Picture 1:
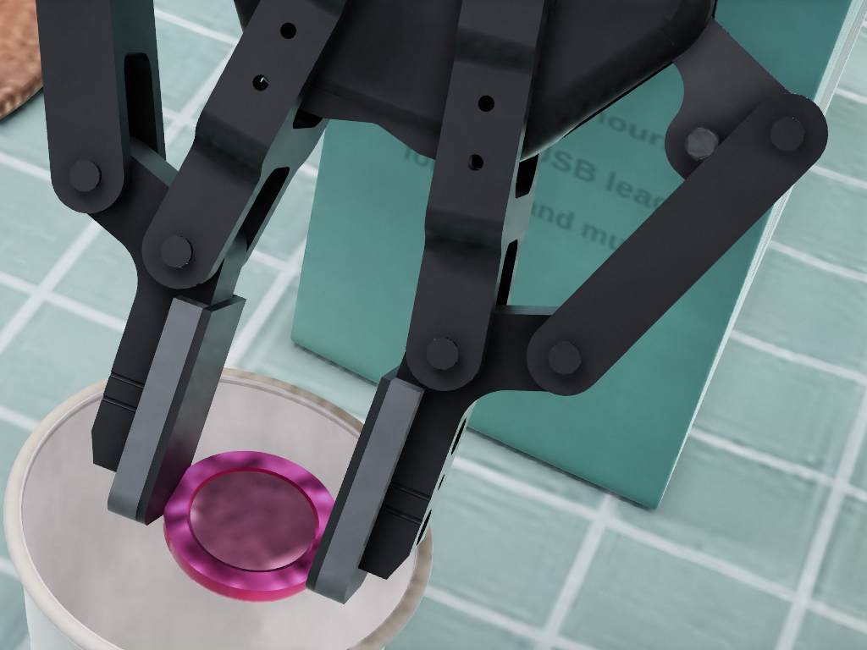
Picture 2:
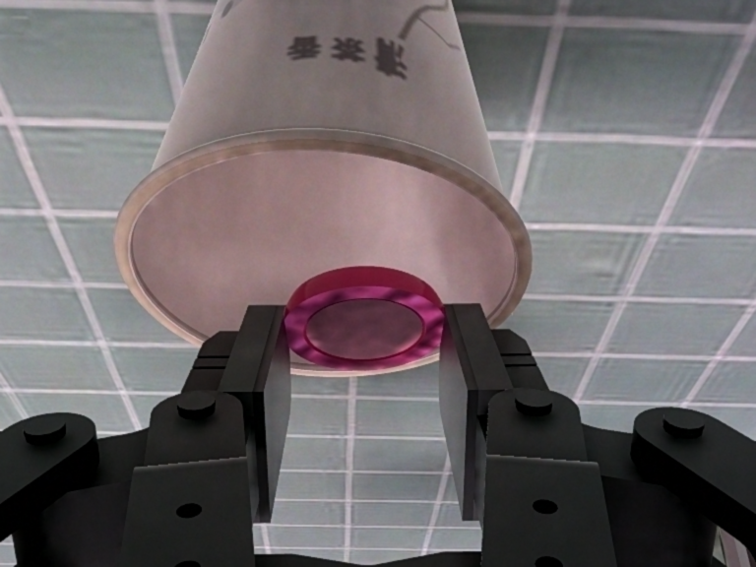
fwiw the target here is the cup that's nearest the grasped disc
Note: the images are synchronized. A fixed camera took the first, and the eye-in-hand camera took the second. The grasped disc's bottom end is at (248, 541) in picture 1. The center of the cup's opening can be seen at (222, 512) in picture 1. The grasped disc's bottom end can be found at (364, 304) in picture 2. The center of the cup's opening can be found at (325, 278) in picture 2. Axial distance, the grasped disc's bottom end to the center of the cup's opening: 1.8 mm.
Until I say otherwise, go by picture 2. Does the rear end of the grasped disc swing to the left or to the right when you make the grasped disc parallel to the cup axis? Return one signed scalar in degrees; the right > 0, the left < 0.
-1
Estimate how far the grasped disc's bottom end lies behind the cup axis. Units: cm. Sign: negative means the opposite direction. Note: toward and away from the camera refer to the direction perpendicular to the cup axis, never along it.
0.53
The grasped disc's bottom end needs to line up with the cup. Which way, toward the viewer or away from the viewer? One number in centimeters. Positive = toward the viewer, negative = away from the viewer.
0.53
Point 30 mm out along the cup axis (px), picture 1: (242, 390)
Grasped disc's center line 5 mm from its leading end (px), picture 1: (252, 522)
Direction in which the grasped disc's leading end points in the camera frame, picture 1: [-0.18, 0.70, 0.69]
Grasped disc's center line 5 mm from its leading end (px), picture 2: (364, 327)
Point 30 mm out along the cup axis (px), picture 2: (319, 430)
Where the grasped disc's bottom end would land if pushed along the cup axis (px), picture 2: (364, 296)
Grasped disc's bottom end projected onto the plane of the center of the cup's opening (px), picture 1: (247, 548)
